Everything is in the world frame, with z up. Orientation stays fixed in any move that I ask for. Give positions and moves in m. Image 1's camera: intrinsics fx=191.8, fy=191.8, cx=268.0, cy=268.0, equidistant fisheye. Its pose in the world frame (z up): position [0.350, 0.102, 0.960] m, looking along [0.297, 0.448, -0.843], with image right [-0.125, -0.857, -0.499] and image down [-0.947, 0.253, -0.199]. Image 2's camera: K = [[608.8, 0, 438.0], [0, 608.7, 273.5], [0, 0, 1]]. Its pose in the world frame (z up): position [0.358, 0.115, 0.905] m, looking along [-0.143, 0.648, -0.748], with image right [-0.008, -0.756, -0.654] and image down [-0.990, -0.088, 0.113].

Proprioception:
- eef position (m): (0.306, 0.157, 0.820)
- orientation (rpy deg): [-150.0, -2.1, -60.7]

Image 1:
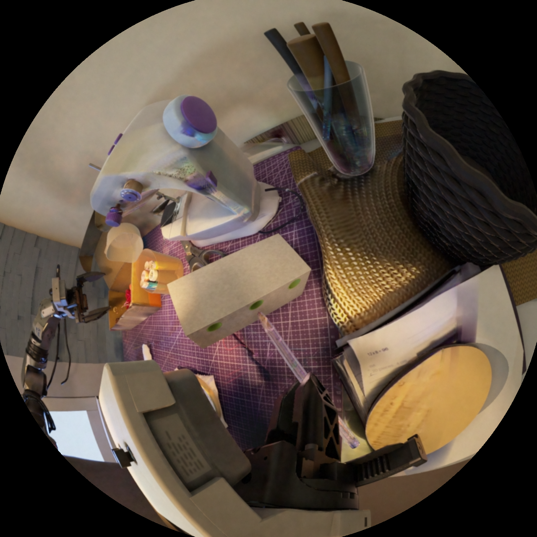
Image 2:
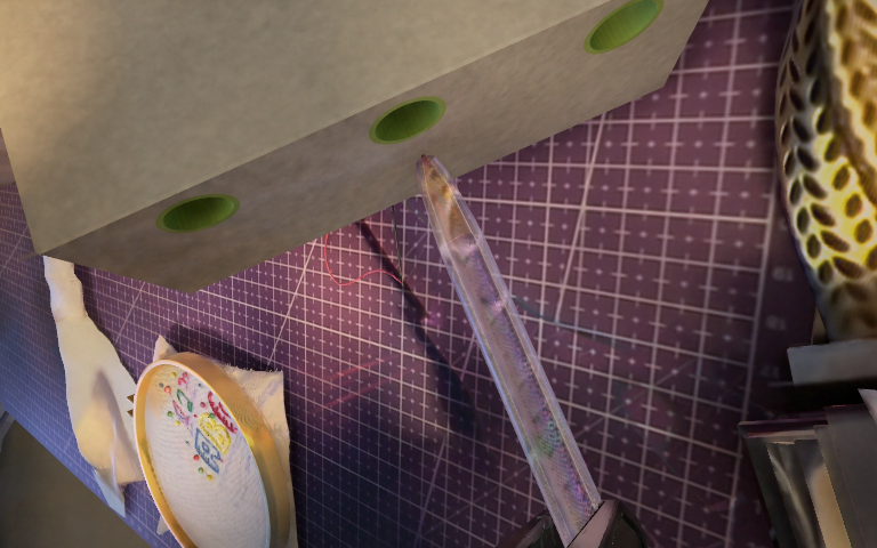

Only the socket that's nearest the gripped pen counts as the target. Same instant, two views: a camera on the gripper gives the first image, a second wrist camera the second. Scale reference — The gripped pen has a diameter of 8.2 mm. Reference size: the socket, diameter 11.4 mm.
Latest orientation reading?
[-150.0, -2.1, -60.7]
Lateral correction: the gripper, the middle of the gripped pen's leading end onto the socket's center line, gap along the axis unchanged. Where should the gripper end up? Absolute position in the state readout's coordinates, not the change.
(0.309, 0.152, 0.828)
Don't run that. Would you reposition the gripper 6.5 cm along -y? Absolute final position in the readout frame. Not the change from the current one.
(0.306, 0.092, 0.820)
